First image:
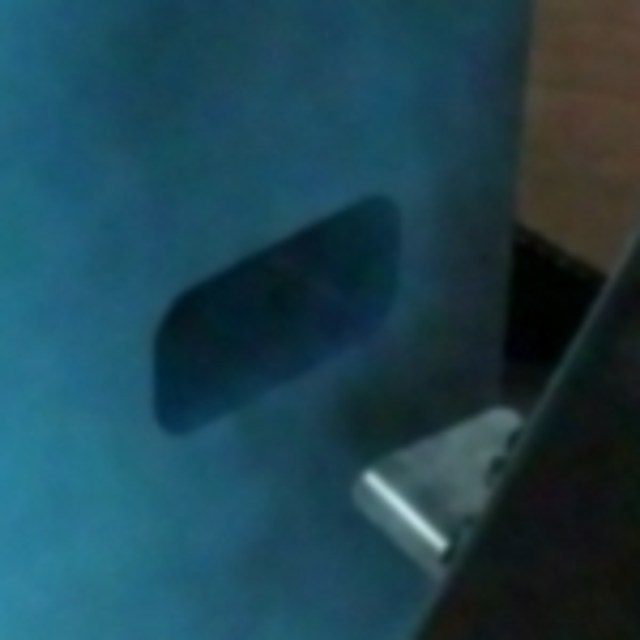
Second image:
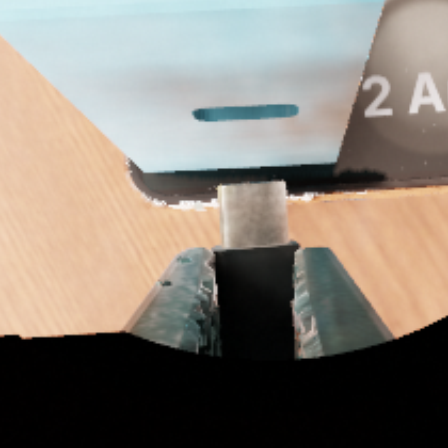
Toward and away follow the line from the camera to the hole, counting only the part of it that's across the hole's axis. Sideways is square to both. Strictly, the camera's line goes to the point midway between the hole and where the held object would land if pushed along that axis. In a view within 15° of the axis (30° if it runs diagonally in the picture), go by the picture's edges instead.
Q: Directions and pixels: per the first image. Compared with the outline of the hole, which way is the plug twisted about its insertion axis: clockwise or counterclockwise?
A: It's twisted clockwise.

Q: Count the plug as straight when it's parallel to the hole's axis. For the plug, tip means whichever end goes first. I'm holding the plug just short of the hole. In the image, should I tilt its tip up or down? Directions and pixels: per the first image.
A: Down

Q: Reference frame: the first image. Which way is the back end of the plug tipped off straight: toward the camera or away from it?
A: The back end is tipped away from the camera.

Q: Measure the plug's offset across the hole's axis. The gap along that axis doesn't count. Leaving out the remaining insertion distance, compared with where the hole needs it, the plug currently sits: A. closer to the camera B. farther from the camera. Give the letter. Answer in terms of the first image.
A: B

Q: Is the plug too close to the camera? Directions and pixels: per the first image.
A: No.

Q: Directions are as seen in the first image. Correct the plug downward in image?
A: No
